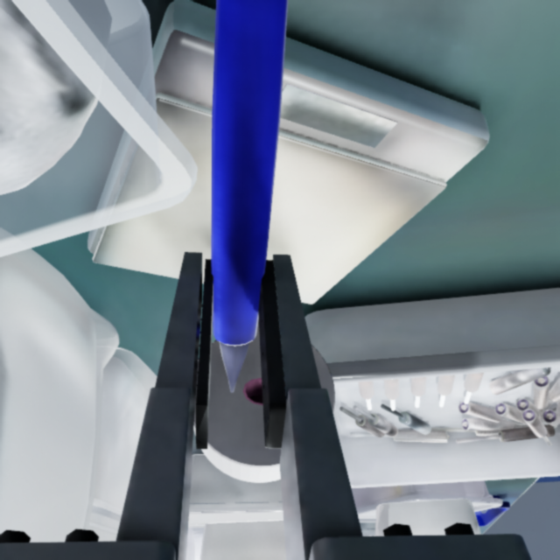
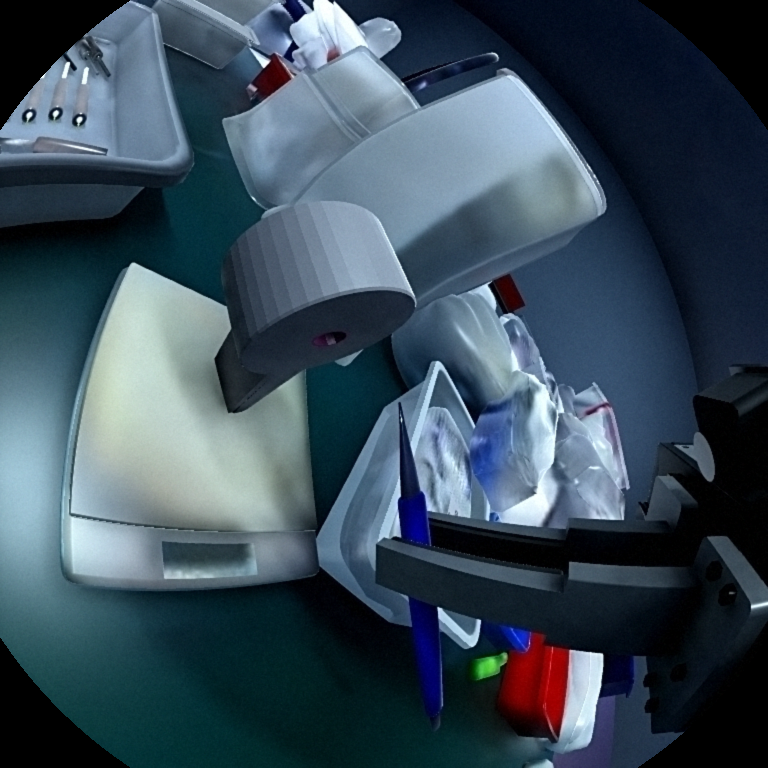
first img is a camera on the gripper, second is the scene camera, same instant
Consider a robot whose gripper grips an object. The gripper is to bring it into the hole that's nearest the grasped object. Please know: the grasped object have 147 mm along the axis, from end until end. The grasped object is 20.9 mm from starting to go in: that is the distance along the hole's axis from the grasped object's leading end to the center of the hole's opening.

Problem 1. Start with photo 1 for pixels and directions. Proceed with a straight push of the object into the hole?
Not yet. Tilt the object's back end 15° closer to the camera, pivoting on its leading end. Move the object 9.0 mm right and 7.5 mm farther from the camera. Then push it straight in.
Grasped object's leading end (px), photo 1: [232, 392]
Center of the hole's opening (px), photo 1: [262, 391]
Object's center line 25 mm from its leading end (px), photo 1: [234, 337]
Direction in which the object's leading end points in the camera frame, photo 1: [-0.09, 0.68, 0.72]
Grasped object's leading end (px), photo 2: [399, 401]
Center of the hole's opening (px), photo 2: [330, 338]
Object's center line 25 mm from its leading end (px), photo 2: [411, 494]
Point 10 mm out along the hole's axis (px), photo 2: [343, 375]
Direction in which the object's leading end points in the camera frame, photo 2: [-0.13, -0.99, 0.03]
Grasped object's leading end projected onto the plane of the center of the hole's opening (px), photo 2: [371, 329]
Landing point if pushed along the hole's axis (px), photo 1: [232, 413]
